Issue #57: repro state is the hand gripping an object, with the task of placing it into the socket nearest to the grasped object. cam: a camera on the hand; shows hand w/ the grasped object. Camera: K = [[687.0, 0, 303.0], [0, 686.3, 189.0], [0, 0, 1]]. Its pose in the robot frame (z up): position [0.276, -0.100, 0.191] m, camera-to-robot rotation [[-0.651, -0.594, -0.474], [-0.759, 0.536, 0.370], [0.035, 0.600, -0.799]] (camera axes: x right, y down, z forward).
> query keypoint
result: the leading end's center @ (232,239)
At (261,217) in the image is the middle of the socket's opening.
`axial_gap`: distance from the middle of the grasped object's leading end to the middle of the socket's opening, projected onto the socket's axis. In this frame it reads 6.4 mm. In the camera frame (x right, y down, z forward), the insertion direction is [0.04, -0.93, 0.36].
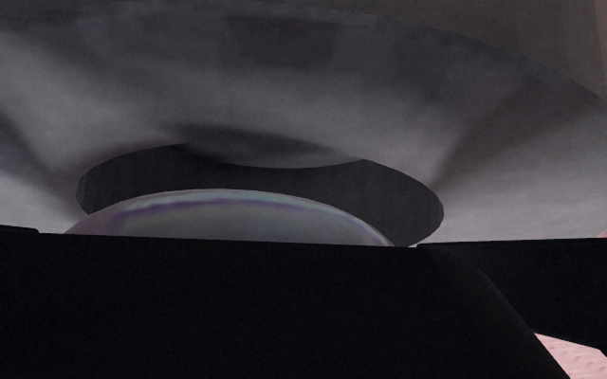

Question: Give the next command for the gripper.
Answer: Shift the object 5 mm to the right and 5 mm away from the viewer. Then slide it straight in.
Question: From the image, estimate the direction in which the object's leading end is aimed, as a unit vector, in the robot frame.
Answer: [0.37, -0.36, -0.86]
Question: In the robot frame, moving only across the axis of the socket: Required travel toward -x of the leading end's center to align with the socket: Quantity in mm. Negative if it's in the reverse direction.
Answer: 7
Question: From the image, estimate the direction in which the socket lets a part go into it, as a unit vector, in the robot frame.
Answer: [0.36, -0.40, -0.85]
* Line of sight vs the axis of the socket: 71°
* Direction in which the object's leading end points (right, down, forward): [0.00, -0.92, 0.38]
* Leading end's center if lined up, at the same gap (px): (259,249)
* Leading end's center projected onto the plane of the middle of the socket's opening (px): (235,207)
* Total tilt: 2°
